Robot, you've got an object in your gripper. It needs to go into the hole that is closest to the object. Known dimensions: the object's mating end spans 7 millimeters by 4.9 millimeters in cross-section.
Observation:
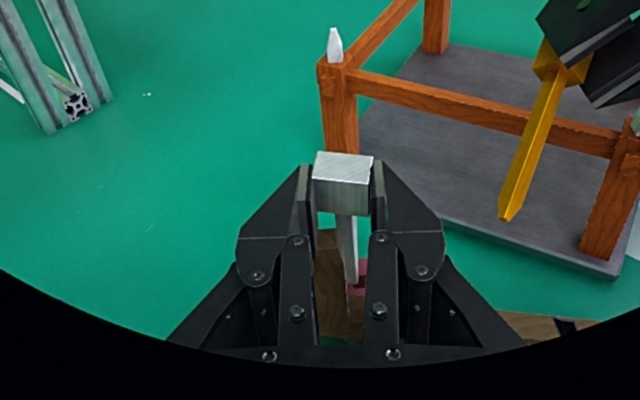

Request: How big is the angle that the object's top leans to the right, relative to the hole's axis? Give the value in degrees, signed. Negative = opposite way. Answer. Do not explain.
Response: 0
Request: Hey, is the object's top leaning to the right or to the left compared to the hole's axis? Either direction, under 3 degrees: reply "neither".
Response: neither
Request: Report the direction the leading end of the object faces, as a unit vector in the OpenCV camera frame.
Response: [0.08, 0.57, 0.81]
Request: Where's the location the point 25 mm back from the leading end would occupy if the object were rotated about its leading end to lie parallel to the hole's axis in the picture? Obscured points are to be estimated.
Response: (347, 246)
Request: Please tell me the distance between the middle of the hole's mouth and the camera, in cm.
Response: 27.7 cm
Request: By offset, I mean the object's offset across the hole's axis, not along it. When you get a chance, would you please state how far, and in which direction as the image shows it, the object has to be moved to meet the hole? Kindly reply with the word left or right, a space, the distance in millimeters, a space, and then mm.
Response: right 5.8 mm
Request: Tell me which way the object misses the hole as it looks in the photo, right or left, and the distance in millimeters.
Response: Left, 5.8 millimeters
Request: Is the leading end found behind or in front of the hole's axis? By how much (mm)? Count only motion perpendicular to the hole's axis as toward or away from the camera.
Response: 5.2 mm in front
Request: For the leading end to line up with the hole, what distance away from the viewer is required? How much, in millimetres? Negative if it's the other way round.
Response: 5.2
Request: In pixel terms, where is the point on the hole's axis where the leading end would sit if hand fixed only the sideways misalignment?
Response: (362, 271)
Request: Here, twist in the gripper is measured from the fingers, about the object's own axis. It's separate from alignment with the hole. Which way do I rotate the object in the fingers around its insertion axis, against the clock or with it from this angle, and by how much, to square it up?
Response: Against the clock, 11°
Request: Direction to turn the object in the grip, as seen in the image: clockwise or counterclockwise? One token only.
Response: counterclockwise
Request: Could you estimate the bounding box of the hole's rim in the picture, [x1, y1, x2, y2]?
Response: [352, 274, 373, 288]
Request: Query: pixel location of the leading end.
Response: (350, 281)
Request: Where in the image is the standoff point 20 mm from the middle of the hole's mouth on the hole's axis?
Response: (361, 255)
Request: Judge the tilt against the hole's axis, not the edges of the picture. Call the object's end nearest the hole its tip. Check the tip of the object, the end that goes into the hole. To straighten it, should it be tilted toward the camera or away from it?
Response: Toward the camera
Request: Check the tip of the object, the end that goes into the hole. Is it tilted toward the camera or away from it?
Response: Away from it
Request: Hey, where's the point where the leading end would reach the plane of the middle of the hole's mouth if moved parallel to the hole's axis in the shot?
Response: (351, 291)
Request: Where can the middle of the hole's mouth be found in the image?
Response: (362, 281)
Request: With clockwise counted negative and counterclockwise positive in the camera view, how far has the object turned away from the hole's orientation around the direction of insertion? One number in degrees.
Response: -12°
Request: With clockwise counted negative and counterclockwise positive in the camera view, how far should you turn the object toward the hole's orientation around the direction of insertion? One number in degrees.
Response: +12°
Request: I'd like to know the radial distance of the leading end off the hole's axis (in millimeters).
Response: 7.8
